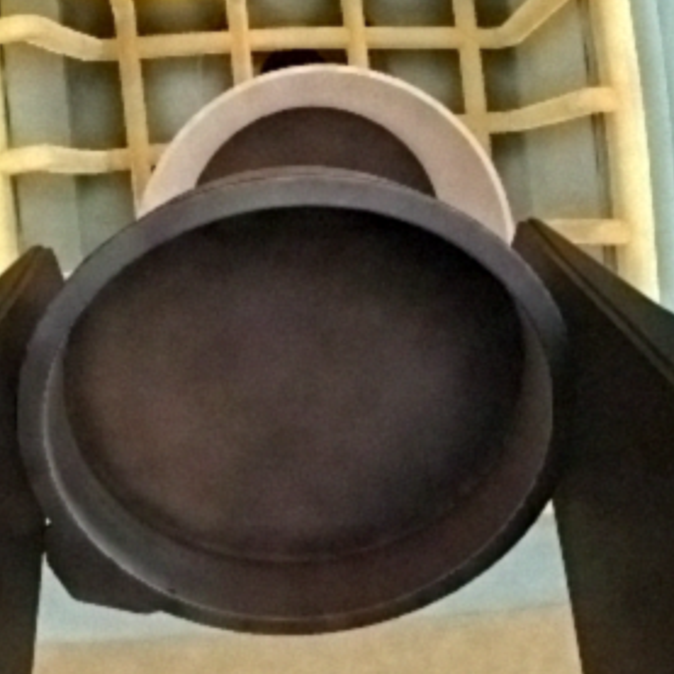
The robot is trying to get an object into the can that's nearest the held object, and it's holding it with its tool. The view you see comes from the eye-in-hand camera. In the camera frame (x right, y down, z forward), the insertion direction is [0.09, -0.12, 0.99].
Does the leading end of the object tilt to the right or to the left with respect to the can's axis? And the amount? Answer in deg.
Left, 2 degrees

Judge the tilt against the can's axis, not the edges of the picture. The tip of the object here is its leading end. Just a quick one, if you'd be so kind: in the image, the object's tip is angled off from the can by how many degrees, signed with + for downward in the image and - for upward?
-24°

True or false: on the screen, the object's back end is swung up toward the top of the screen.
False

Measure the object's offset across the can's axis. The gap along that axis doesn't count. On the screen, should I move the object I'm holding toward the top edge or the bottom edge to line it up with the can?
top

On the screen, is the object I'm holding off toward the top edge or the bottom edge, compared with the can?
bottom

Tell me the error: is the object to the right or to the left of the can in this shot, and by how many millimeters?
To the left, 5.3 millimeters

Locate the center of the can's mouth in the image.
x=326, y=256

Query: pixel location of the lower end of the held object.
x=295, y=384

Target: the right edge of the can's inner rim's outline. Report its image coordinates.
x=509, y=259

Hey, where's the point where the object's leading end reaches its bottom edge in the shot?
x=286, y=558

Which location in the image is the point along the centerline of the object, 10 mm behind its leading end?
x=299, y=433

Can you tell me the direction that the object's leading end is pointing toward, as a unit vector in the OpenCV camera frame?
[0.04, -0.51, 0.86]

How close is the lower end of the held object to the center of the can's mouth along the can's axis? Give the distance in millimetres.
Hard to tell when looking along the axis: roughly 30 to 48 mm. A look from the side would settle it.

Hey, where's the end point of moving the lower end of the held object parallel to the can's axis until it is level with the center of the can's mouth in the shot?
x=292, y=339
